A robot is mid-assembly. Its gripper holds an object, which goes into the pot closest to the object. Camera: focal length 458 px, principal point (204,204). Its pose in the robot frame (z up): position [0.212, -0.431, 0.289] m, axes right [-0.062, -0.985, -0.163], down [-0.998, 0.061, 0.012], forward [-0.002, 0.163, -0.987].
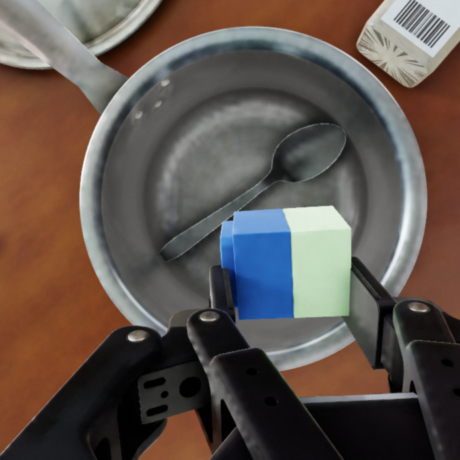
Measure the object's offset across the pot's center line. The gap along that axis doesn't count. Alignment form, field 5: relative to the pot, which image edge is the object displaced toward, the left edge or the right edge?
Right edge
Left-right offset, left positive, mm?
-18.2 mm
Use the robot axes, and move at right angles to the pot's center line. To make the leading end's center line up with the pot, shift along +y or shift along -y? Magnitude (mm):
17.0 mm +y
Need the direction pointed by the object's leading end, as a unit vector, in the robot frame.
[0.23, 0.07, -0.97]
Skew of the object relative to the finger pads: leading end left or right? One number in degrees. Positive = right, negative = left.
5.4
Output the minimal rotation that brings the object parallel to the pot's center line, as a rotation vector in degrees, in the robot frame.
[-4, 13, 0]
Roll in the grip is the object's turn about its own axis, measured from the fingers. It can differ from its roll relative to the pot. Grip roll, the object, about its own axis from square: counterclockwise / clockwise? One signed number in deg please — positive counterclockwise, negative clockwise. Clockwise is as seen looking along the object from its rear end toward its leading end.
2.3
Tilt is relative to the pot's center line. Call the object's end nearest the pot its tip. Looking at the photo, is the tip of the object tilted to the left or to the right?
To the left.
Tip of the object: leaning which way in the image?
Left
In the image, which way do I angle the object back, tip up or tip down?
Tip down
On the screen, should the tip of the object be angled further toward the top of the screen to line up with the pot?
No
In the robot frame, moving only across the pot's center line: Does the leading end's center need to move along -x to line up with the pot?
No
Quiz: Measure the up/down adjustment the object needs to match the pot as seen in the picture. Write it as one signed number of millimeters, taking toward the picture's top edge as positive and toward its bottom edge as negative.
+18.3 mm
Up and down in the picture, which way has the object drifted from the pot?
Down
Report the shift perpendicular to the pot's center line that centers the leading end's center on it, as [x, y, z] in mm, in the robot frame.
[19.4, 17.0, 0.0]
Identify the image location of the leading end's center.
(284,246)
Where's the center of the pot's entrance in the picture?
(242,200)
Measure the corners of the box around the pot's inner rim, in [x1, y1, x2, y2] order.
[93, 41, 409, 357]
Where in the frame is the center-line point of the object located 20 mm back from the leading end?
(289,263)
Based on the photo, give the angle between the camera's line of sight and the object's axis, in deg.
19.4
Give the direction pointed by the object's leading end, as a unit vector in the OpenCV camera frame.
[0.08, -0.23, 0.97]
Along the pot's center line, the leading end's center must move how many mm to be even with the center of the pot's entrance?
Unclear from nearly end-on: probably 13 to 34 mm. A side view would help.
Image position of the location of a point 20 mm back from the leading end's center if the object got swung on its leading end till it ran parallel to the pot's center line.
(284,251)
